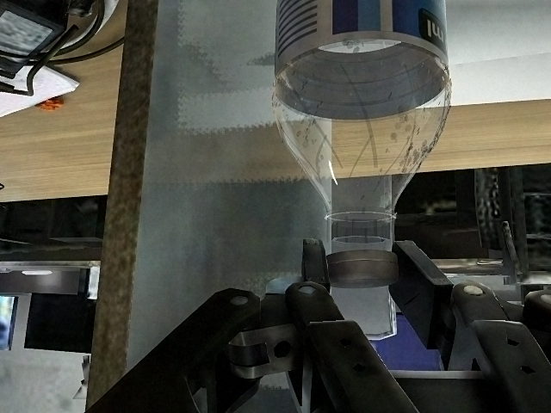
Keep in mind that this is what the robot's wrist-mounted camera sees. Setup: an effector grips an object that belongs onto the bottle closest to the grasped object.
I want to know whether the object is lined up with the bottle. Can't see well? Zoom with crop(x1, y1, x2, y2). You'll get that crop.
crop(310, 210, 410, 310)
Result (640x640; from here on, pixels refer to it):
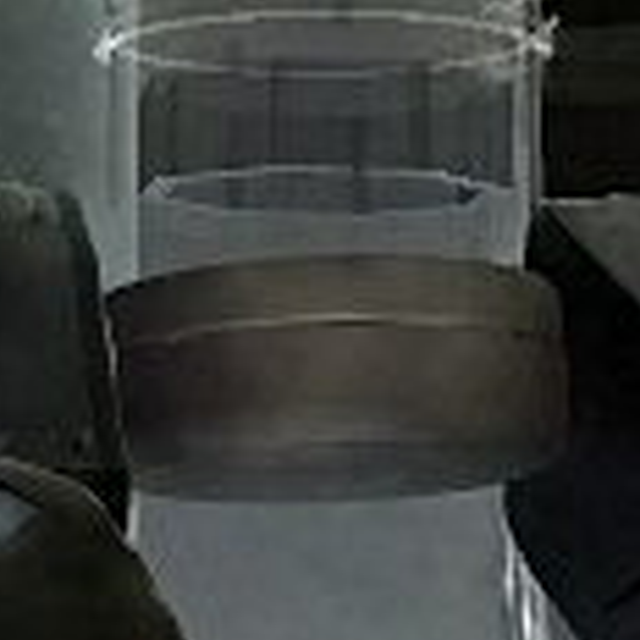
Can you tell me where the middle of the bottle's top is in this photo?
(321, 194)
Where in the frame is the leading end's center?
(316, 303)
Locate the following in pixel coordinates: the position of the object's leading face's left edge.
(79, 315)
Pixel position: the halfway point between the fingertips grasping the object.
(292, 341)
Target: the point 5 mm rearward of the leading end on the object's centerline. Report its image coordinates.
(322, 392)
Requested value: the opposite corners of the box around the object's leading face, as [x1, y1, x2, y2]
[80, 252, 559, 348]
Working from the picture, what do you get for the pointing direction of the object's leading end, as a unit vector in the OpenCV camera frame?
[-0.01, -0.95, 0.31]
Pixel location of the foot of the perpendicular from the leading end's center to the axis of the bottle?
(323, 303)
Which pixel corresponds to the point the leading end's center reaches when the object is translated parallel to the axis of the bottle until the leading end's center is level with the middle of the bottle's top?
(314, 195)
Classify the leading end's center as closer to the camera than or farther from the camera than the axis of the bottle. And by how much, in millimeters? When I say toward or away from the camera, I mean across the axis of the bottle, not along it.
Can't tell exactly from this view: somewhere between 7 mm closer and 3 mm farther. A closer look or another angle would help.
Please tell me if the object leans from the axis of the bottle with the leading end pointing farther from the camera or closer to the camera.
farther
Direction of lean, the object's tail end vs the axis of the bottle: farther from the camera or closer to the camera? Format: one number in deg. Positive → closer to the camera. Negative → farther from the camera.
5
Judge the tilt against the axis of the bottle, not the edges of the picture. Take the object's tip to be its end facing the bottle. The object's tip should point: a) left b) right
b
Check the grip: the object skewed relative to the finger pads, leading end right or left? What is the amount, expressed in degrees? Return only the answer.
1° left
